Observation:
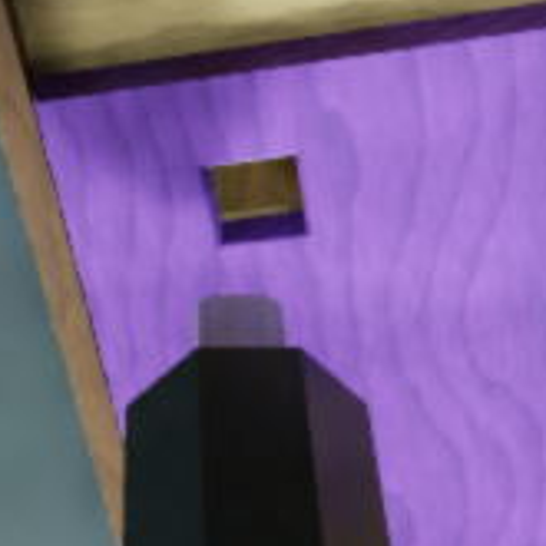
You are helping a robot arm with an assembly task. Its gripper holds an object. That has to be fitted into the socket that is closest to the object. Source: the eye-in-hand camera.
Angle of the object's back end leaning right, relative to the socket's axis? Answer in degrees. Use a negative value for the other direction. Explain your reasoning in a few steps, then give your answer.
Leading end at (236, 318)
30 mm back along its center line: (248, 478)
If it were straight, that would be at (241, 487)
The difference has a component of 6.9 px right
At about 9.35 px/mm, that's 6.9 / 9.35 = 0.7 mm
Its back end leans asin(0.7 / 30) = 1° that way, so its leading end points left
Answer: 1
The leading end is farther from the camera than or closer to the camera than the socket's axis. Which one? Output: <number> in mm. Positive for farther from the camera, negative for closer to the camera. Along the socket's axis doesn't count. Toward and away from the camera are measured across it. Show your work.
Leading end at (236, 318), socket at (257, 203)
Gap along the axis ≈ 17.2 mm
Pushed straight in, it lands at (234, 237)
Its miss has a component of 33.6 px farther from the camera
Scale that way ≈ 6.75 px/mm
Offset = 33.6 / 6.75 = 5.0 mm
Answer: 5.0
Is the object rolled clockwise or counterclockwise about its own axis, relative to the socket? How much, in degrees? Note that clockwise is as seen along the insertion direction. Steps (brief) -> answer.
Across its leading end, its midline runs from (202, 319) to (270, 318)
Matched to the socket, that would run from (203, 323) to (270, 313)
So it's rolled about 10° clockwise
Answer: 10° clockwise
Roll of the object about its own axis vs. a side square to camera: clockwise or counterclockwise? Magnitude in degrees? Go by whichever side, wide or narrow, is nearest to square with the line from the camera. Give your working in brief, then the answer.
Across its leading end, its midline runs from (202, 319) to (270, 318)
Square to the camera, that would run from (202, 321) to (270, 316)
So it's rolled about 4° clockwise
Answer: 4° clockwise
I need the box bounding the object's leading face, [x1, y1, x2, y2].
[202, 290, 271, 347]
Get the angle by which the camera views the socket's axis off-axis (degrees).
33
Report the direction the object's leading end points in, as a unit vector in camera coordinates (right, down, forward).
[-0.05, -0.68, 0.74]
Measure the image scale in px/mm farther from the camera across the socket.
6.9
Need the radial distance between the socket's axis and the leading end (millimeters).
5.9
